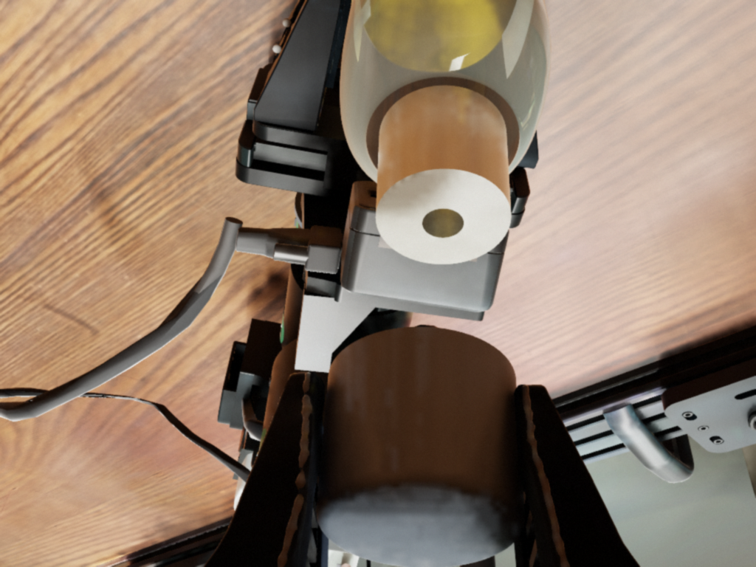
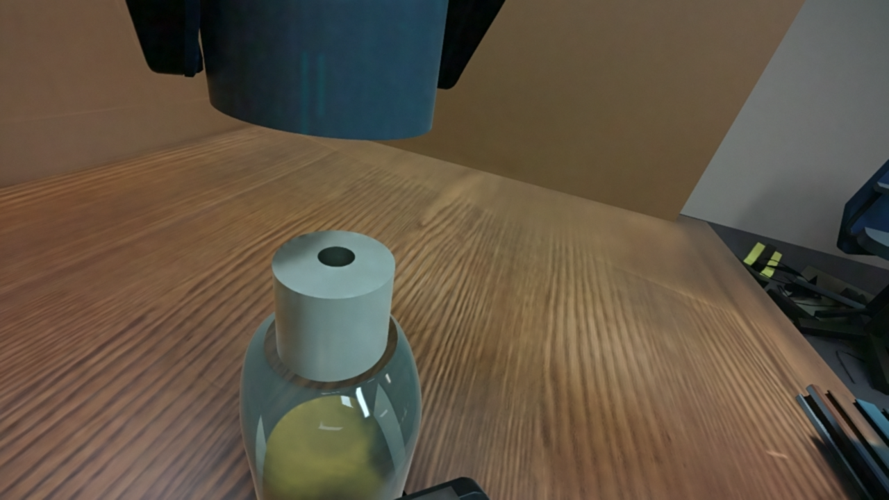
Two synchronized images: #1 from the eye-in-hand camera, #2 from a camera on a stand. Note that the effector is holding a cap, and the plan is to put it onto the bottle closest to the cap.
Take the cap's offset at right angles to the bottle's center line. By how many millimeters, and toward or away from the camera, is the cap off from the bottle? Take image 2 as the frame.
6.8 mm toward the camera.
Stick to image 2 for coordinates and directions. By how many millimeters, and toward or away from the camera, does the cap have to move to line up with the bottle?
6.8 mm away from the camera.
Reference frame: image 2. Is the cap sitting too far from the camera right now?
No
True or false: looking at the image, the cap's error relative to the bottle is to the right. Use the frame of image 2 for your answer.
False
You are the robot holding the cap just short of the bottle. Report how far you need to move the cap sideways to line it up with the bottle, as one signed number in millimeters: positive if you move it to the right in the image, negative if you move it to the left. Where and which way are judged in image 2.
+1.5 mm
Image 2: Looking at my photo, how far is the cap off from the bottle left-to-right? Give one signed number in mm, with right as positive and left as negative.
-1.5 mm
